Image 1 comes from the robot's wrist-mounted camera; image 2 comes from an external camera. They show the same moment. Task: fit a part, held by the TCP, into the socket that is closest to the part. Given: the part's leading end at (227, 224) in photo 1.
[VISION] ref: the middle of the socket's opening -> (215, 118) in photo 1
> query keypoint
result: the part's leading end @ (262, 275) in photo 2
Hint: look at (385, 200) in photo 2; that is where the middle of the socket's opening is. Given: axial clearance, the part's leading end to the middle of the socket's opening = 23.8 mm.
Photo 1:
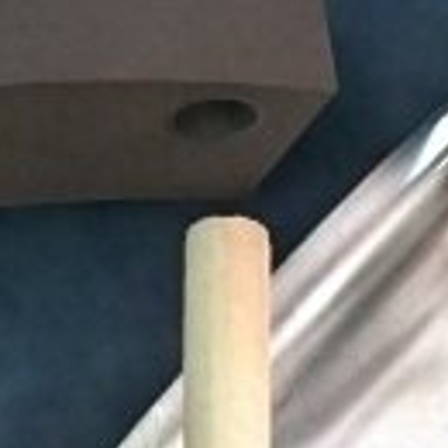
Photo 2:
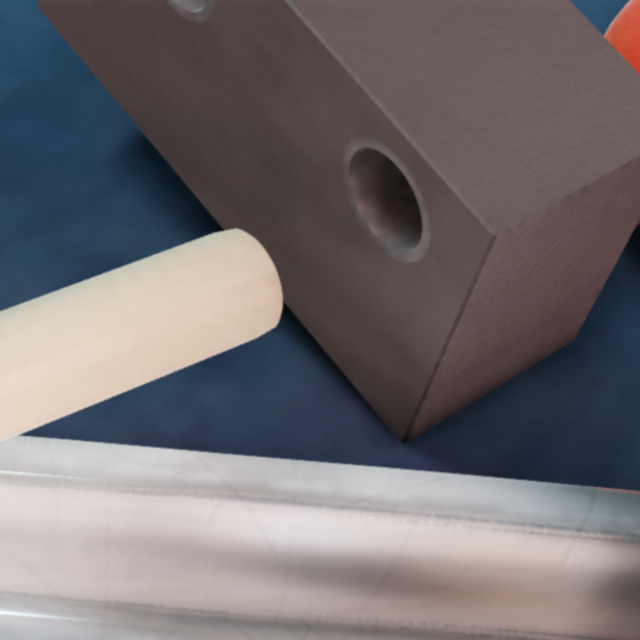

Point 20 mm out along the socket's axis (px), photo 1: (224, 204)
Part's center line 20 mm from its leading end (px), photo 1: (227, 317)
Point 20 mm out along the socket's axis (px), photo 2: (282, 254)
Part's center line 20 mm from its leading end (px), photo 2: (143, 321)
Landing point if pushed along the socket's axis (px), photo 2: (385, 210)
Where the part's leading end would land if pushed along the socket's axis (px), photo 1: (216, 122)
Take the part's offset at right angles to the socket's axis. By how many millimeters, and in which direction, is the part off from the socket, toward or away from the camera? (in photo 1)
1.9 mm away from the camera
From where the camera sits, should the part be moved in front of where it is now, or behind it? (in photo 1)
in front
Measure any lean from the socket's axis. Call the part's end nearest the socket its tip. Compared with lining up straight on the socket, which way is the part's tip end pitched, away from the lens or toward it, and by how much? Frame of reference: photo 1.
Away from the lens, 3°
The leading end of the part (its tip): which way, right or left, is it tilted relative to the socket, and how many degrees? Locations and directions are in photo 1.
Right, 5°
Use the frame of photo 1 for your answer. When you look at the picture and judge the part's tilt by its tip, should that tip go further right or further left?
The tip should go further left.
